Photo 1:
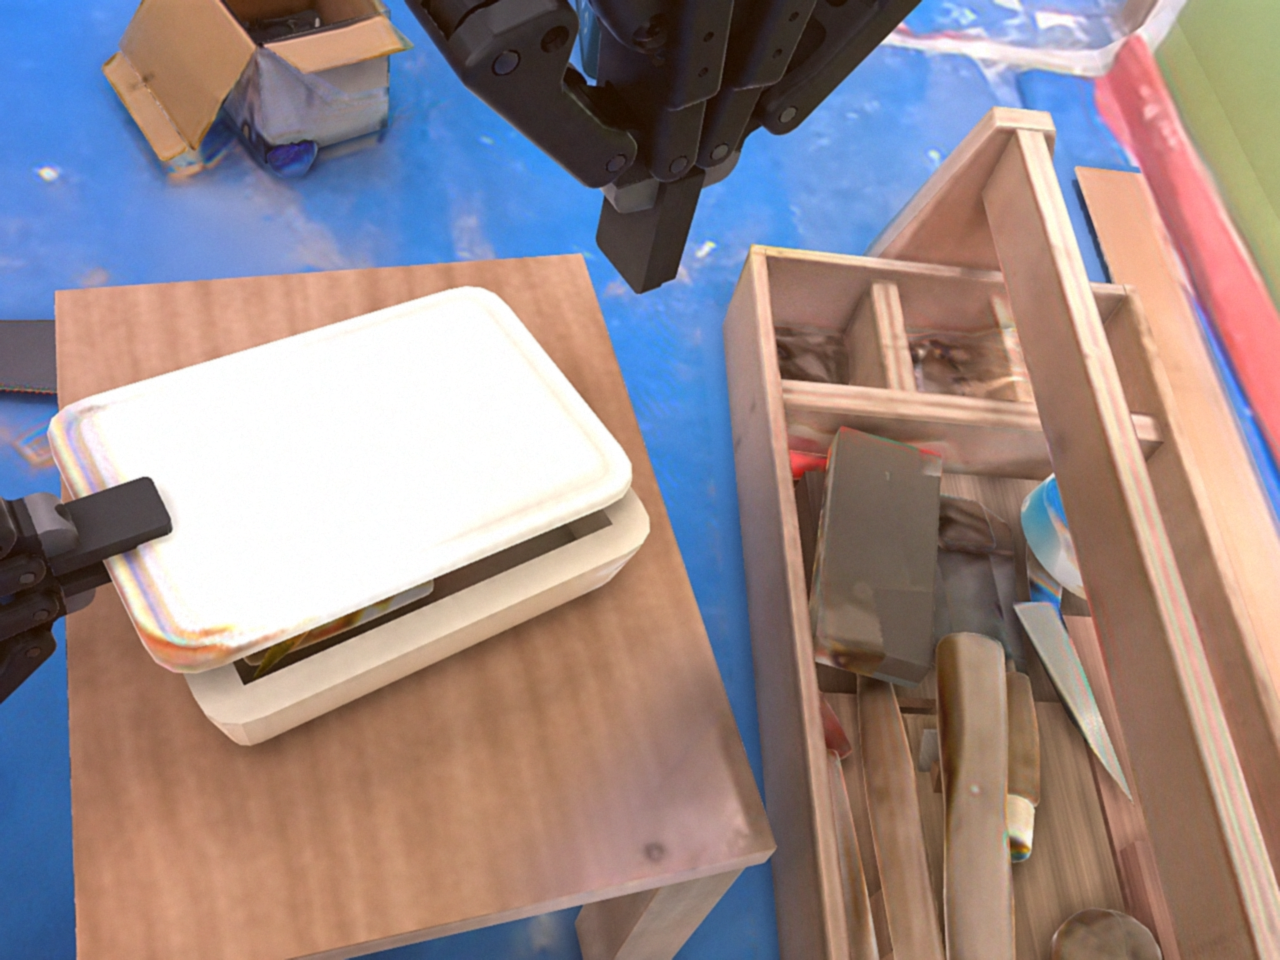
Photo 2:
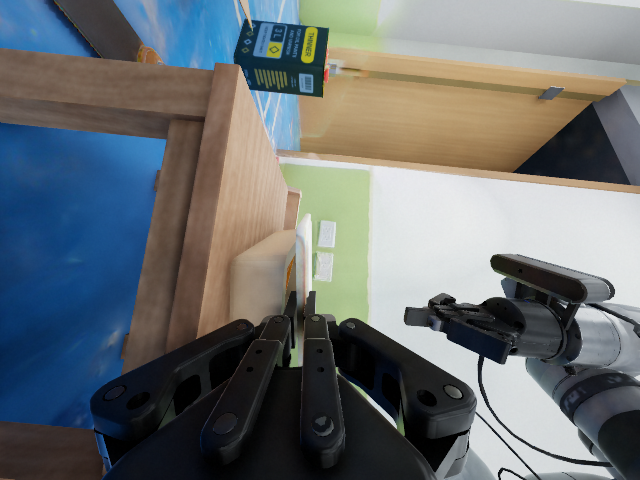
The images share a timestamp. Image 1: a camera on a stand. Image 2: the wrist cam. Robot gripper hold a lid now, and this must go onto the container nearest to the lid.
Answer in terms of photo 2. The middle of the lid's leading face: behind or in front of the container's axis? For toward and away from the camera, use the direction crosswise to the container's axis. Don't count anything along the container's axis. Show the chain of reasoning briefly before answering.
Photo 2: leading end at (303, 273), container at (295, 285)
Photo 1: leading end at (350, 457), container at (384, 502)
Let g be the gap along the axis, d the offset away from photo 2's camera, and s the offset downward in photo 2
s ≈ -14.1 mm
In photo 2 it looks 7.8 mm out along the axis: 1.0 g + 0.09 d = 7.8
In photo 1 it looks -12.4 mm across the axis (right is positive): 1.0 d + 0.09 s = -12.4
Solving: g = 8.8 mm, d = -11.1 mm
Final answer: In front
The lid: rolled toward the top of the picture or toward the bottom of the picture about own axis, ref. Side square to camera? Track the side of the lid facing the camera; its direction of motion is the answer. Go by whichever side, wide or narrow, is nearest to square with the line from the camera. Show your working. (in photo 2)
Across its leading end, its midline runs from (303, 217) to (304, 323)
Square to the camera, that would run from (304, 219) to (303, 332)
So it's rolled about 20° toward the bottom of the picture
Final answer: Down
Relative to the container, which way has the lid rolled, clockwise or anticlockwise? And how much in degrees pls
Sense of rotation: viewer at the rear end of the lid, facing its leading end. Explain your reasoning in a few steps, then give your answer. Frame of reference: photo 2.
Across its leading end, its midline runs from (303, 217) to (304, 323)
Matched to the container, that would run from (303, 217) to (304, 324)
So it's rolled about 1° anticlockwise
Final answer: Anticlockwise, 1°
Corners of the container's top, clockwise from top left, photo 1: (85, 466), (516, 319), (666, 536), (212, 741)
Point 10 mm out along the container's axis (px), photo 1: (385, 486)
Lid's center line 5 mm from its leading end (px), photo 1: (350, 447)
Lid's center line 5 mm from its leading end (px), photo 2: (308, 273)
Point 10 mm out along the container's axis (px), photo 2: (303, 286)
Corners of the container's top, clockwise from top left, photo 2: (305, 226), (299, 298), (274, 400), (284, 256)
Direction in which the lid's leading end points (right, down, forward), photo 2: [-1.00, 0.00, -0.03]
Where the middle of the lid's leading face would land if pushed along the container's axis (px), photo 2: (295, 272)
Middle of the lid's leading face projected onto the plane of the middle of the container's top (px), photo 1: (350, 471)
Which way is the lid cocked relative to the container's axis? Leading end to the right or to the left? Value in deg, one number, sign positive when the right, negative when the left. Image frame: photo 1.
0
